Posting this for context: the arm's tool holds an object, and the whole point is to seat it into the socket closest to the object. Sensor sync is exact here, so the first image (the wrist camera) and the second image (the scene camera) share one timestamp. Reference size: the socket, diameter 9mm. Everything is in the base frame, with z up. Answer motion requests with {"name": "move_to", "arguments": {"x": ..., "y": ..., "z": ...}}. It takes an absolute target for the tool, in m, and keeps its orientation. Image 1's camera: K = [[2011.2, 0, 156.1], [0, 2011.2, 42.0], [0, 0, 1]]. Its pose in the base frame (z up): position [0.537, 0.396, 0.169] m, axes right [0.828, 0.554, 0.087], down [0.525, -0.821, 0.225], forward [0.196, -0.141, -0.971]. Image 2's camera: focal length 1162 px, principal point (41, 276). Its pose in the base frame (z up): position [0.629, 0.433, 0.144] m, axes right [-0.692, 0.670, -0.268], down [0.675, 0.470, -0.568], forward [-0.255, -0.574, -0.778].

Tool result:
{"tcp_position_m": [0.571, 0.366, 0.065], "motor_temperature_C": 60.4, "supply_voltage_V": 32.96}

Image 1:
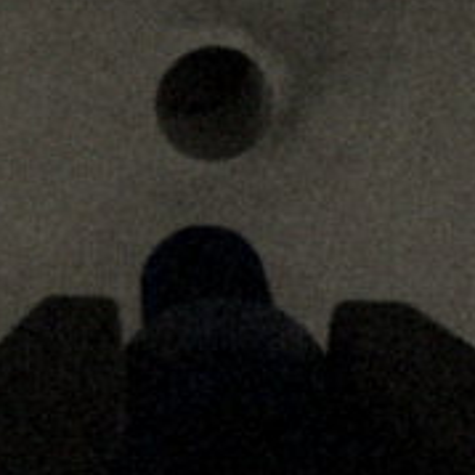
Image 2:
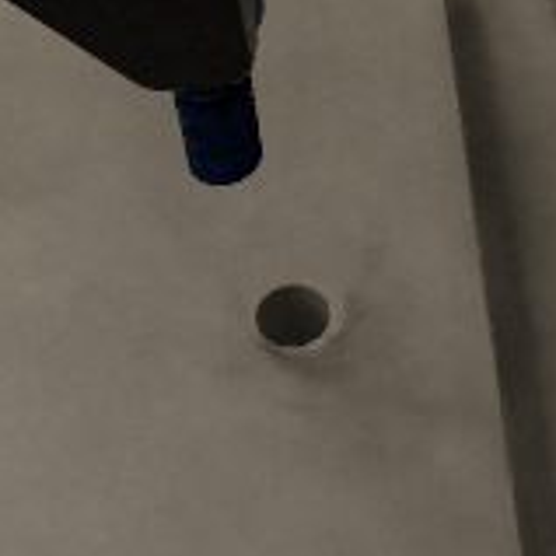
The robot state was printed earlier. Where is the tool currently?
[0.571, 0.366, 0.065]

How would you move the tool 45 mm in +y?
{"name": "move_to", "arguments": {"x": 0.571, "y": 0.411, "z": 0.065}}

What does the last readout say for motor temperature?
60.4 C
